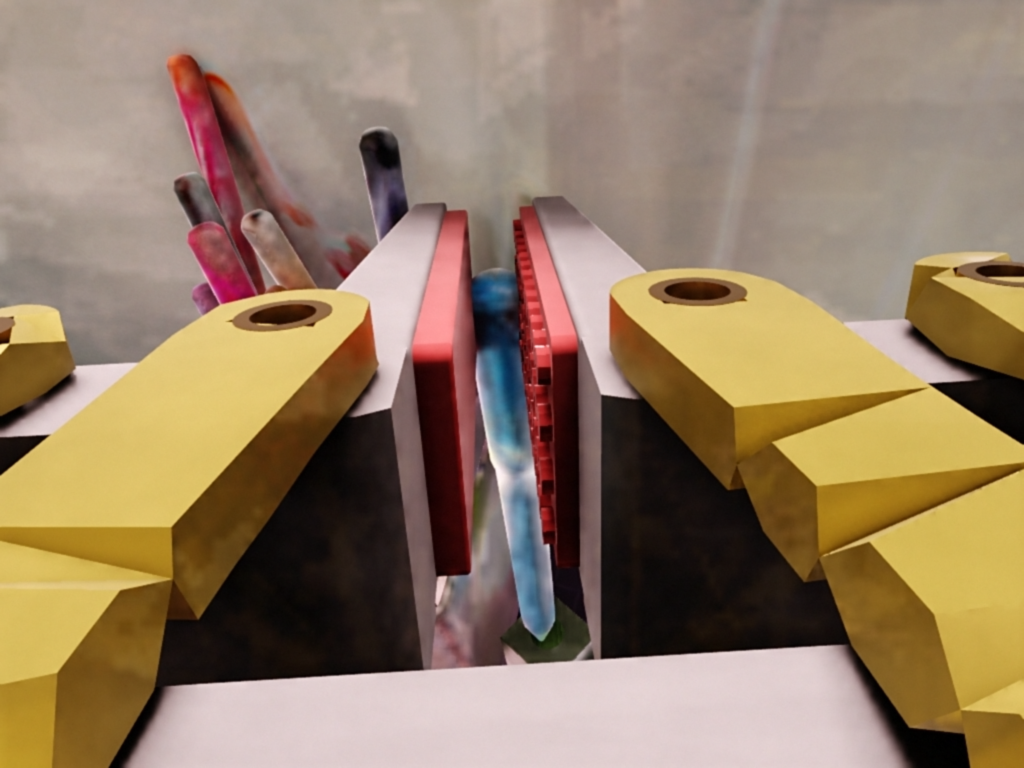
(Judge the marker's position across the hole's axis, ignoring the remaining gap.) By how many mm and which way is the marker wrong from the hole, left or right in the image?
2 mm left

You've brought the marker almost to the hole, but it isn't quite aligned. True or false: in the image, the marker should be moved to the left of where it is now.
False

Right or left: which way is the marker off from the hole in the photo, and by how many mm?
Left, 2 mm

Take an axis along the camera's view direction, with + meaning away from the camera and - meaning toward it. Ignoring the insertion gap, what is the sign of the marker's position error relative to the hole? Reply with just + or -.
-
